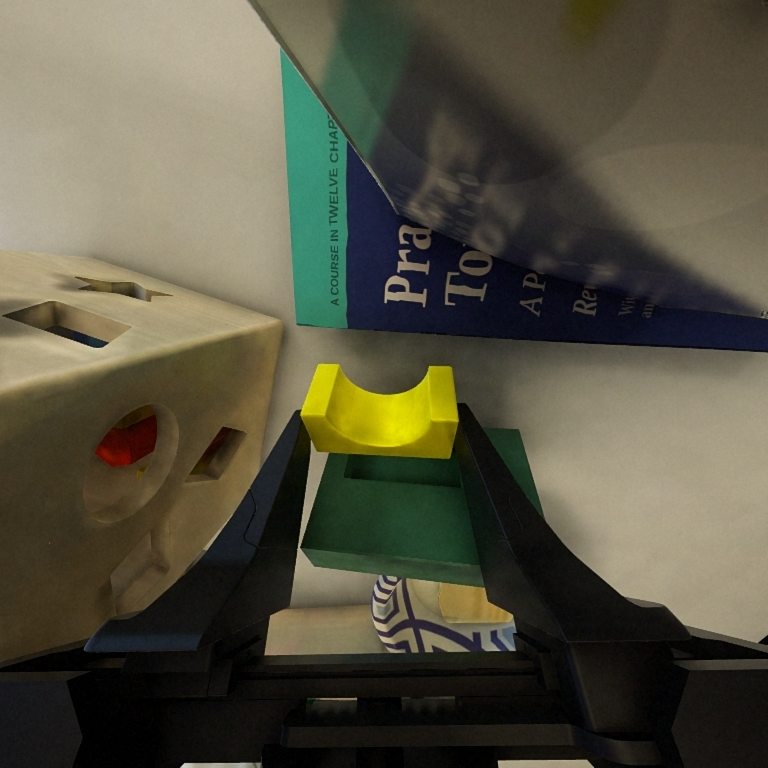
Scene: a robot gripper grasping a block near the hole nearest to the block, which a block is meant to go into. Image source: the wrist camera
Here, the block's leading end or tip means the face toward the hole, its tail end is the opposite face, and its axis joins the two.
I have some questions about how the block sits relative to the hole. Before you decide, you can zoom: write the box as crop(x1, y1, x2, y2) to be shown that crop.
crop(240, 270, 570, 600)
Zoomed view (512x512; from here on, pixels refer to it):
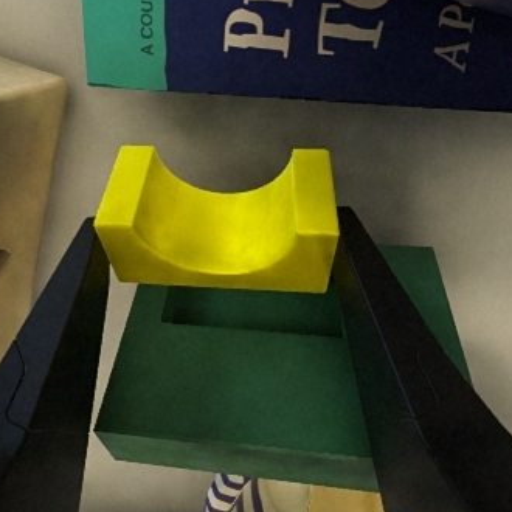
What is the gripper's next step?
Swing the block's tail end 4° to the far side, pivoting on its leading end. Shift the block 10 mm right. Then guide it straight in.
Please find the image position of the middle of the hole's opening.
(256, 288)
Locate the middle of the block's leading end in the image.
(223, 246)
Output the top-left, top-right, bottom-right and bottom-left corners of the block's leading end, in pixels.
(139, 206), (319, 211), (326, 294), (117, 284)
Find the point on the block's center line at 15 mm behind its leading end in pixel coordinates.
(221, 215)
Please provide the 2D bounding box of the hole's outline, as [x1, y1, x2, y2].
[159, 246, 352, 338]
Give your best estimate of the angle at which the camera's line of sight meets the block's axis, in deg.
35°
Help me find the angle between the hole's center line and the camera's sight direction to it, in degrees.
33°
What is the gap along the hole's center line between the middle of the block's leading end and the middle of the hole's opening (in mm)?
25 mm
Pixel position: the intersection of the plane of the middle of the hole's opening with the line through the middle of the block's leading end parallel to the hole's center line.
(228, 291)
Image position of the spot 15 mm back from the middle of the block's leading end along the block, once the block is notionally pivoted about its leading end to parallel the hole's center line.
(220, 213)
